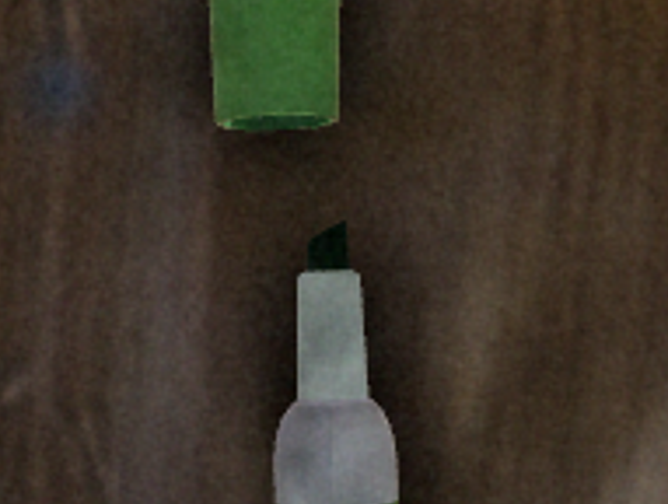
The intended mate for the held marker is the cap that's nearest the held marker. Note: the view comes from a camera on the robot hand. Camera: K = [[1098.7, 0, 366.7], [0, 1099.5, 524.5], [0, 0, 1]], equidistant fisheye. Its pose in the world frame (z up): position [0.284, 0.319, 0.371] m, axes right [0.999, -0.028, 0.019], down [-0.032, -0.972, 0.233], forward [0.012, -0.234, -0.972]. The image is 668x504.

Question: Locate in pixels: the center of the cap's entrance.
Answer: (277, 122)
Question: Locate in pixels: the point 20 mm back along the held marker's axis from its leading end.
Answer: (339, 375)
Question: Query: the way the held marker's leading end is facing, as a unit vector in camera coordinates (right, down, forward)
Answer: [-0.03, -0.98, -0.20]
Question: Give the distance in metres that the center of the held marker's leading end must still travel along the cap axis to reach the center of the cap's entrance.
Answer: 0.013 m
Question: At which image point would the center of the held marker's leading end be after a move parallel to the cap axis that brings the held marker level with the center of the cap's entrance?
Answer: (330, 123)
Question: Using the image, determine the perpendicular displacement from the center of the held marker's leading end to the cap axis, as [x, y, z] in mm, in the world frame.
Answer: [-6.7, 0.0, 2.7]
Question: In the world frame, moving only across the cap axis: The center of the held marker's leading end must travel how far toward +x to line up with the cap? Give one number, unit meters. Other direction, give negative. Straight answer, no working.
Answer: -0.007
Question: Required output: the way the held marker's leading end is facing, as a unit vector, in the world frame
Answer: [0.00, 1.00, -0.03]
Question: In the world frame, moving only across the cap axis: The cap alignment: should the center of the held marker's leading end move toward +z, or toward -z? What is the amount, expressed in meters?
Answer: Unclear from this view: somewhere between 0.000 m and 0.014 m +z. I'd look again from closer, or from another side.
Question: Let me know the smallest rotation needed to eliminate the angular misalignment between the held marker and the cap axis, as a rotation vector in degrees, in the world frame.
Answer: [2, 0, 0]
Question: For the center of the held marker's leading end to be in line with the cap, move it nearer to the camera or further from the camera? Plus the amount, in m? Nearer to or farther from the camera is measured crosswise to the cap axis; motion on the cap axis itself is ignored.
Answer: Can't tell exactly from this view: somewhere between 0.008 m nearer and 0.006 m further. I'd look again from closer, or from another side.
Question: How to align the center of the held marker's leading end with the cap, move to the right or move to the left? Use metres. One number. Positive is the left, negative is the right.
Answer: 0.007
